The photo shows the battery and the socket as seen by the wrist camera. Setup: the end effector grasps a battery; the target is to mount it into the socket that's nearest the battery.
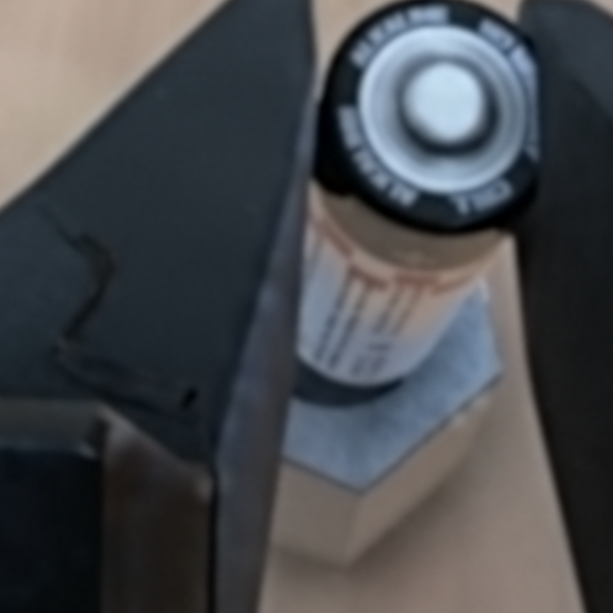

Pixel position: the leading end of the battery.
(361, 292)
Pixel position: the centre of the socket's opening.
(334, 301)
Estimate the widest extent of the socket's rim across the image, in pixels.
208 px
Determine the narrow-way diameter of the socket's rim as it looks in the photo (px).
199 px
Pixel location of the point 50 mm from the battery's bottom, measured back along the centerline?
(445, 101)
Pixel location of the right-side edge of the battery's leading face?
(446, 312)
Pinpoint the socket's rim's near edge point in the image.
(314, 406)
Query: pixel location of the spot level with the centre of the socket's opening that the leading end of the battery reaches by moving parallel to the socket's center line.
(357, 310)
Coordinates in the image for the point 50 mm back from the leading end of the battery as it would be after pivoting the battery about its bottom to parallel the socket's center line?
(414, 29)
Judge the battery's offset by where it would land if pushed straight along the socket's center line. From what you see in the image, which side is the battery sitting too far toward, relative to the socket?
The right
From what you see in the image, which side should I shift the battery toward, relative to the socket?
The left
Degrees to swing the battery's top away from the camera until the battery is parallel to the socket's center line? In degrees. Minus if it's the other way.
4
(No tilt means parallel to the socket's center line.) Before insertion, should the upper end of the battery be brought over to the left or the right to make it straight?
left
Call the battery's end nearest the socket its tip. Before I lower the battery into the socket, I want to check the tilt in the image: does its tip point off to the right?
No
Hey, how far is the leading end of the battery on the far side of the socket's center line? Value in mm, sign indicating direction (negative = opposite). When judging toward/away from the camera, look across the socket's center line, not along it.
-0.3
